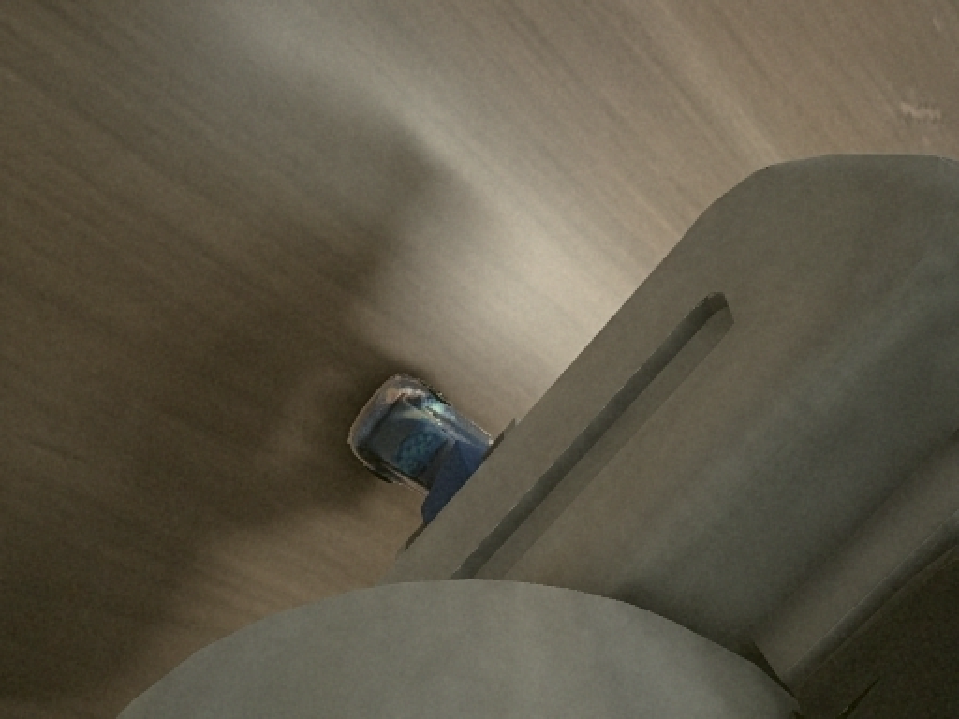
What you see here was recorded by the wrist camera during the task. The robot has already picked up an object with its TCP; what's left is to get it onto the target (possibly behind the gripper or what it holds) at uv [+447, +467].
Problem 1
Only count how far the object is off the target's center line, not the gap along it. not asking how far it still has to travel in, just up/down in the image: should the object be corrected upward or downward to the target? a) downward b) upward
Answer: b
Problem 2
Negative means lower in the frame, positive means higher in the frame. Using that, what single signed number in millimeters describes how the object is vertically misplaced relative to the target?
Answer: -2 mm
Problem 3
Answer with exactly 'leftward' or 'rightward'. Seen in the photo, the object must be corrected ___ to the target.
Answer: leftward
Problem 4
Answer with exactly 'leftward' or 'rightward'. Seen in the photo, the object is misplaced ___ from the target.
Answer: rightward
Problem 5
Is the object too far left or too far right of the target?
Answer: right
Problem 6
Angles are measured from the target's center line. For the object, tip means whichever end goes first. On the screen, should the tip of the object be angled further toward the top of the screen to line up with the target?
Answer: No
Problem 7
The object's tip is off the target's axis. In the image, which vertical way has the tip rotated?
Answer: Up
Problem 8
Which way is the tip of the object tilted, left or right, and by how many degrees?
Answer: Right, 7 degrees
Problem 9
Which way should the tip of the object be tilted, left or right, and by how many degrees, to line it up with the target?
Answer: Left, 7 degrees
